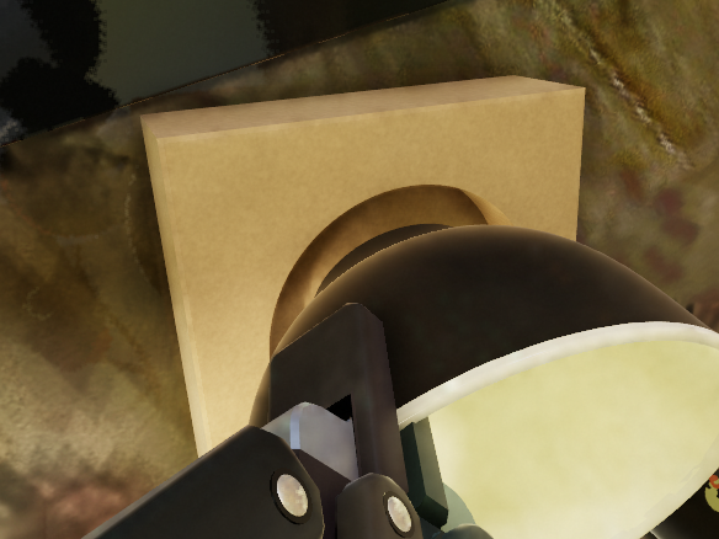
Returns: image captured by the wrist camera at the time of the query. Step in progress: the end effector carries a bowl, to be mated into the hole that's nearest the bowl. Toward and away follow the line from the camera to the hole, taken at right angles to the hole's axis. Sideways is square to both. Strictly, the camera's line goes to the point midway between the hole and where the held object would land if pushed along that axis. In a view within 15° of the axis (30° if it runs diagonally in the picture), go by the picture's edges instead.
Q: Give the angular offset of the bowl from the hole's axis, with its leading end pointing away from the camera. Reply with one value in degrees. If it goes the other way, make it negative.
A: -15
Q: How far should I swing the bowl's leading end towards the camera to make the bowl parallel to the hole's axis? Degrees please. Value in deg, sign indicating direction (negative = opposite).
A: -15
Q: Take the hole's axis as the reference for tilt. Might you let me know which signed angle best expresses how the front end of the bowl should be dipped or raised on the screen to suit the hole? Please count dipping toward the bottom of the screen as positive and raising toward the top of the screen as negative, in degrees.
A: +17°
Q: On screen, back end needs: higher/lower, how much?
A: Higher, 17°
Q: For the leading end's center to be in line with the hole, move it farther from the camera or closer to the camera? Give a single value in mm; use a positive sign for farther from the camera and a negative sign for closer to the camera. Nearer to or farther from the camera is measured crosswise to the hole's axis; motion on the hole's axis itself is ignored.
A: 20.8
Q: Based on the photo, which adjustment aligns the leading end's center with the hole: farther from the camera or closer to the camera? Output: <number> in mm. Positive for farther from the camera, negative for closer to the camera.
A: 20.8
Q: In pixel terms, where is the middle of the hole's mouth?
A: (412, 328)
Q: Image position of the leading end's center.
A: (401, 296)
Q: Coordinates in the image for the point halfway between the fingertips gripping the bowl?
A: (338, 348)
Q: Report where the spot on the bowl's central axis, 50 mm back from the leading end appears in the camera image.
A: (478, 450)
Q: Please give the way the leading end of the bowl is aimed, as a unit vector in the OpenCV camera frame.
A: [-0.33, -0.65, 0.68]
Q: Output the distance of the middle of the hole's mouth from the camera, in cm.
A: 21.7 cm
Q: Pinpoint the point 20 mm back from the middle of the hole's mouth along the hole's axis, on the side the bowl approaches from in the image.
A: (443, 356)
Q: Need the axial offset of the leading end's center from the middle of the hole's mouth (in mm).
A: 14.9 mm
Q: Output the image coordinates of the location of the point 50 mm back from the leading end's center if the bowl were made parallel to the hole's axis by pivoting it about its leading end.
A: (500, 383)
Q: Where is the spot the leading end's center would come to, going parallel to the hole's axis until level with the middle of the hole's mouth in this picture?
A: (379, 278)
